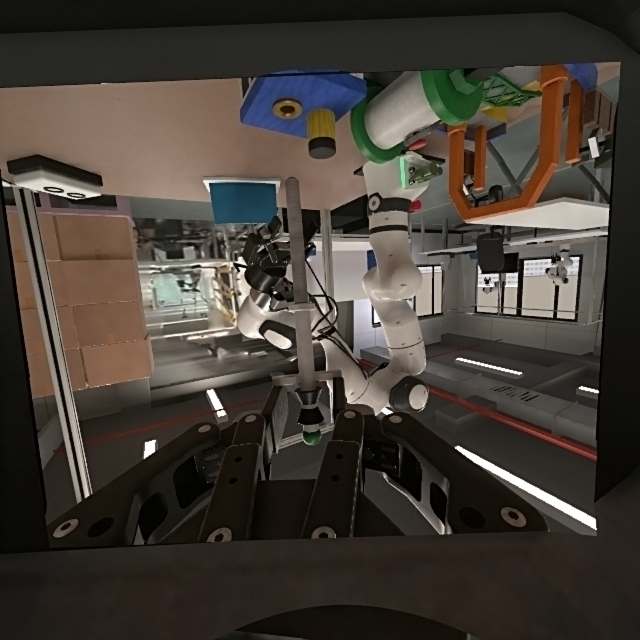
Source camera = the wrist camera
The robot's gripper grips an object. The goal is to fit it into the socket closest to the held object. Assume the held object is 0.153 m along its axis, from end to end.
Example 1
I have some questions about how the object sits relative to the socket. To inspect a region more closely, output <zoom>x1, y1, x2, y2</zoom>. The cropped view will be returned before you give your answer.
<zoom>160, 80, 350, 270</zoom>
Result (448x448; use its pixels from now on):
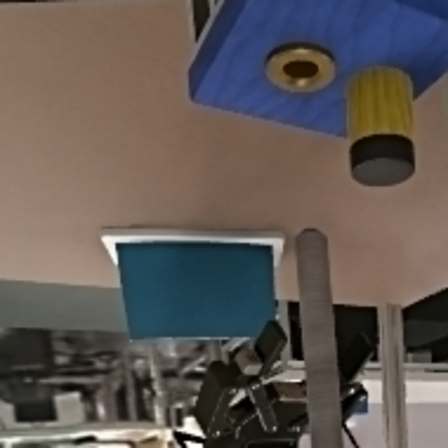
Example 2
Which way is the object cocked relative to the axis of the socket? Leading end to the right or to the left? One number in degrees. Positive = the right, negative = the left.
-1
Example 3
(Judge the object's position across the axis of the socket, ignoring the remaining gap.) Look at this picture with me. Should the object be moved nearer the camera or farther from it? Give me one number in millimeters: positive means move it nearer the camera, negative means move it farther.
-4.1 mm
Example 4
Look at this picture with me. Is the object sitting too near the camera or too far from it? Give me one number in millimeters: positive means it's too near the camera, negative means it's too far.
+4.1 mm
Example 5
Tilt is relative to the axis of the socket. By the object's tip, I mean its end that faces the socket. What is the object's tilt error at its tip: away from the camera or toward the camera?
The tip is off by 8° away from the camera.
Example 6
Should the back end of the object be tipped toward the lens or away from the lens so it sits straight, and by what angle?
Away from the lens, 8°
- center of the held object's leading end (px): [310, 232]
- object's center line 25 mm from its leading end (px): [318, 335]
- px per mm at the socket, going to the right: 4.2
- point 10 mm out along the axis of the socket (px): [304, 118]
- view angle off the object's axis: 63°
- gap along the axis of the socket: 37.4 mm
